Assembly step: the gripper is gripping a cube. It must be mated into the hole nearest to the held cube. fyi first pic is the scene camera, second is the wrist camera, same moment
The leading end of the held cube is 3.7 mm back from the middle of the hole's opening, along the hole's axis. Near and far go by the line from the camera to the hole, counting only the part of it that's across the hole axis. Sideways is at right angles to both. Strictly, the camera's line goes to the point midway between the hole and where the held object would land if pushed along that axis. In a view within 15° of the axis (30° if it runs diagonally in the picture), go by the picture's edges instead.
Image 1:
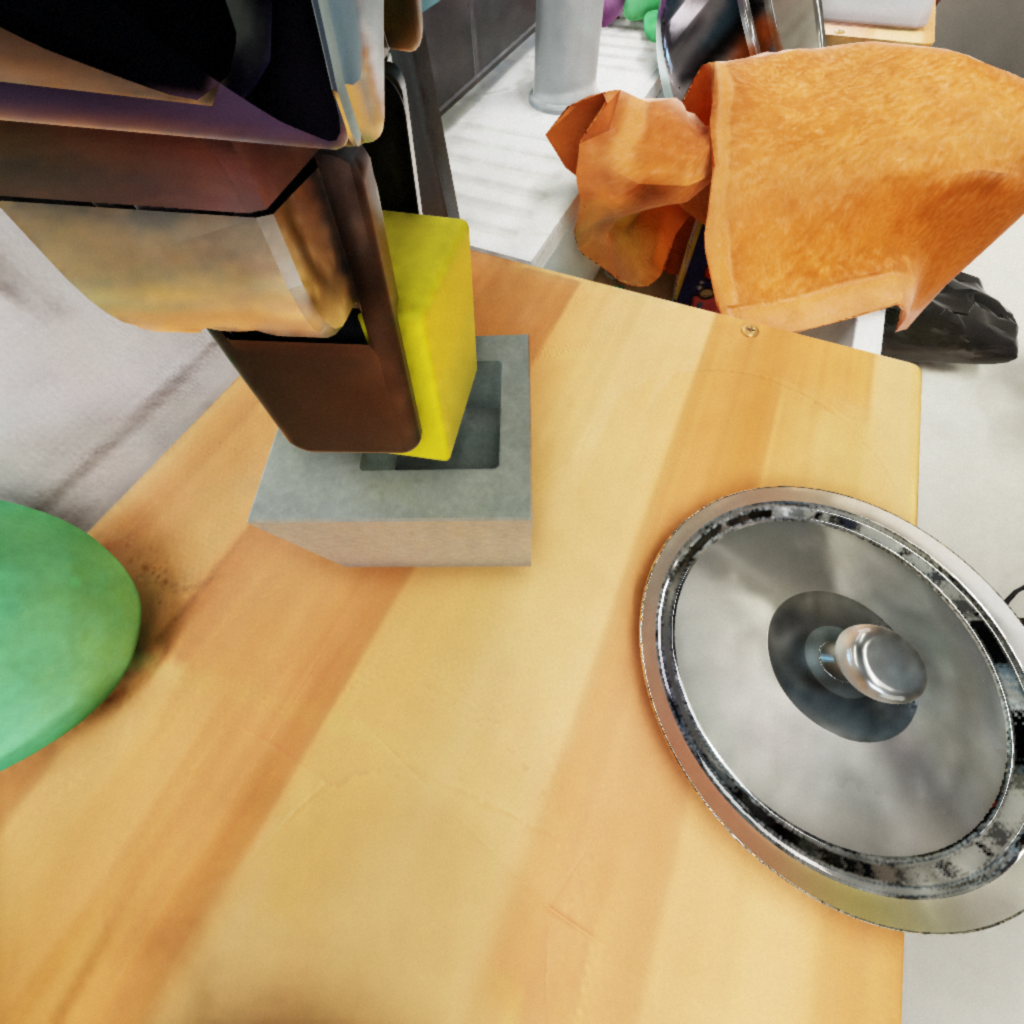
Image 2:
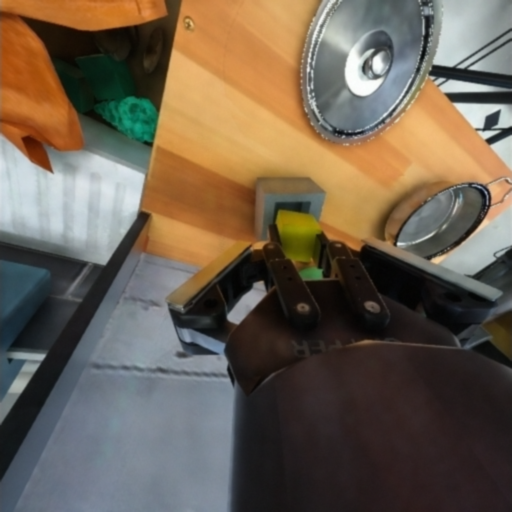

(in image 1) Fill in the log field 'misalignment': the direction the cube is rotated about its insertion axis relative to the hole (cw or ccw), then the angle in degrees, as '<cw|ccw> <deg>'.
cw 8

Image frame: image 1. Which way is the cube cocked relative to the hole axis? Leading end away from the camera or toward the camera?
toward

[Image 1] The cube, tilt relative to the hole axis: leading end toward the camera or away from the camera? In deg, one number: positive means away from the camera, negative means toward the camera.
-5

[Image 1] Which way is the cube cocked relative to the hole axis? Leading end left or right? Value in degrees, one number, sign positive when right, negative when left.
-8
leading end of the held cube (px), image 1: [400, 403]
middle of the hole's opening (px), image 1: [434, 411]
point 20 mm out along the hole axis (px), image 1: [405, 337]
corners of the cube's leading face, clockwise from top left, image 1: [360, 354], [478, 369], [449, 464], [307, 444]
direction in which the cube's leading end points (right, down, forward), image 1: [-0.04, 0.50, 0.86]
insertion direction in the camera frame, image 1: [0.05, 0.38, 0.92]
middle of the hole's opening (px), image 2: [290, 218]
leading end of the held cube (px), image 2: [291, 227]
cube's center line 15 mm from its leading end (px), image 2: [294, 235]
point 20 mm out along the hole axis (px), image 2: [297, 230]
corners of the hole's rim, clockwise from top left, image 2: [274, 202], [311, 201], [304, 233], [271, 234]
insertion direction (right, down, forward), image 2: [-0.14, -0.61, 0.78]
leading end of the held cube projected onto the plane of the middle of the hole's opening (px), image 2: [290, 225]
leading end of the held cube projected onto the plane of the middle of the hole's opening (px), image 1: [406, 414]

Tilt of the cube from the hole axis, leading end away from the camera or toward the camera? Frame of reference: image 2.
away

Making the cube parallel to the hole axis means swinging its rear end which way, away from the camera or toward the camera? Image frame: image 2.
away
